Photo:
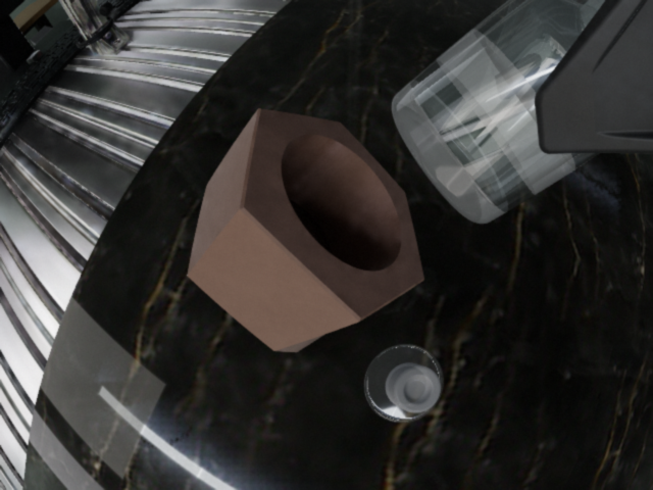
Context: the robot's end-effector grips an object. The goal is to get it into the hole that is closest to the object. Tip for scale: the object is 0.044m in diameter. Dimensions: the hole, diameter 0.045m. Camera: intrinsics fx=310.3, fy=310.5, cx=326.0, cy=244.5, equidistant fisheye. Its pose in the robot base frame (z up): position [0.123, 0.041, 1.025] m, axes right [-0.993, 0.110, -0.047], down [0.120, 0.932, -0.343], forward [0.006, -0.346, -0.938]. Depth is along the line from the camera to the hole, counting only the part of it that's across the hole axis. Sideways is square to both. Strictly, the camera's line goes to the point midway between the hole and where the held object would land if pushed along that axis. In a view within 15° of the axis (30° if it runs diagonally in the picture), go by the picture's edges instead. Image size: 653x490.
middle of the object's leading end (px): (439, 160)
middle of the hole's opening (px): (349, 196)
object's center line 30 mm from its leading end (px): (524, 98)
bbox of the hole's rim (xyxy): [281, 134, 401, 271]
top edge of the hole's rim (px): (302, 135)
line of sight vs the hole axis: 58°
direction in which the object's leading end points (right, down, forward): [-0.62, 0.44, 0.65]
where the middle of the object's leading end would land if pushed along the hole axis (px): (380, 201)
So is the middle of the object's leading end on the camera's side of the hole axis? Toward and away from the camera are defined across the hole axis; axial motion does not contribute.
no
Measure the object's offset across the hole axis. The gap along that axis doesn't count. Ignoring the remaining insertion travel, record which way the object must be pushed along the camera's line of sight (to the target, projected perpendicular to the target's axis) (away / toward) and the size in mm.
Toward, 13.4 mm
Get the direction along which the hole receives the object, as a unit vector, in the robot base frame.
[0.67, 0.10, -0.73]
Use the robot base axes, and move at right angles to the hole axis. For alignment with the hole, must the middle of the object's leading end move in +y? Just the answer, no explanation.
yes
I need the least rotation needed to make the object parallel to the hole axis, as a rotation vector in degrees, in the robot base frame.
[-1, 0, -1]
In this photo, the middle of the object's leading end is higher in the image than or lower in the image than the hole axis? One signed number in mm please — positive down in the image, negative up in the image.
6.7
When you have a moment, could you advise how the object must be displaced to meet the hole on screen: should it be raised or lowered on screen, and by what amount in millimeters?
Raised, 6.7 mm
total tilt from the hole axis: 1°
